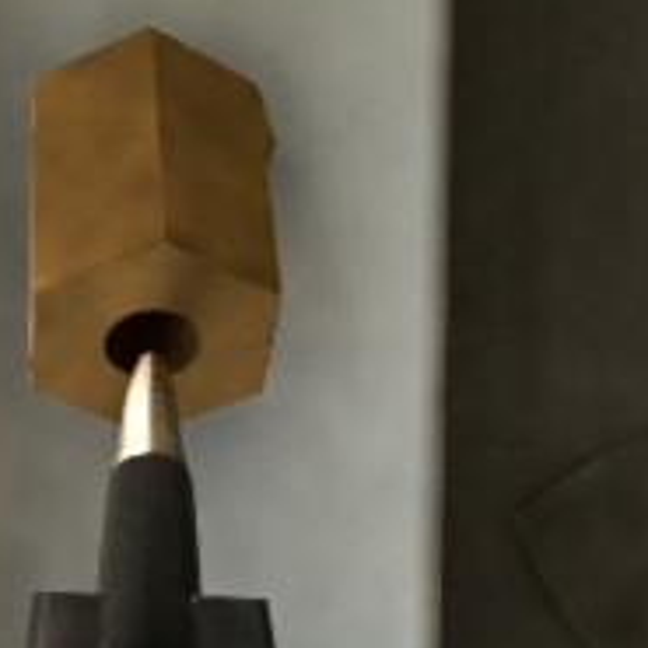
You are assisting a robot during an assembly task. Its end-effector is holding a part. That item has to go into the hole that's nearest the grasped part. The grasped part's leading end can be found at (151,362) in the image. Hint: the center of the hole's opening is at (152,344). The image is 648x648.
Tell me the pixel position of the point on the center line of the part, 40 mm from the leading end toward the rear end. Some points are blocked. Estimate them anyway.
(147,584)
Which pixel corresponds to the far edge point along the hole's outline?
(154,377)
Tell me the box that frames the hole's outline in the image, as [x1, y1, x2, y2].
[104, 309, 201, 377]
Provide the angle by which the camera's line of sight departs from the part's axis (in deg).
36.8°
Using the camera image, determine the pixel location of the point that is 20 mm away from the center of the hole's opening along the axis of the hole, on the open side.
(159,465)
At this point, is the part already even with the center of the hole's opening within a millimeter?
No
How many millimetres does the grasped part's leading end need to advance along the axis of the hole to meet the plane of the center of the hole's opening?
4.7 mm
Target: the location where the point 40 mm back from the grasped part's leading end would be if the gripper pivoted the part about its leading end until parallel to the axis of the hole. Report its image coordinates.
(166,624)
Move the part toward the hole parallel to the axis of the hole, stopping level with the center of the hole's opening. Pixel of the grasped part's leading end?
(150,334)
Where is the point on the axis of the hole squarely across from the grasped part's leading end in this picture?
(154,372)
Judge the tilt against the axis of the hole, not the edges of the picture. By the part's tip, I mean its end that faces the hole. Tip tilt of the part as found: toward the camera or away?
As found, the tip is tilted 10.1° away from the camera.
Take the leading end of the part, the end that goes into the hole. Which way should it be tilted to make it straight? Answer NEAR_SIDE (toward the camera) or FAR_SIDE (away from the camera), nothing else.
NEAR_SIDE
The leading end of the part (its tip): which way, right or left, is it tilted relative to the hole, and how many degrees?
Right, 2.5°
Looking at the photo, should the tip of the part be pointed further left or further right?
It should be pointed further left.
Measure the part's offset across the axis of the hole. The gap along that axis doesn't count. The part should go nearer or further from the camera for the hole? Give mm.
Further, 1.8 mm.
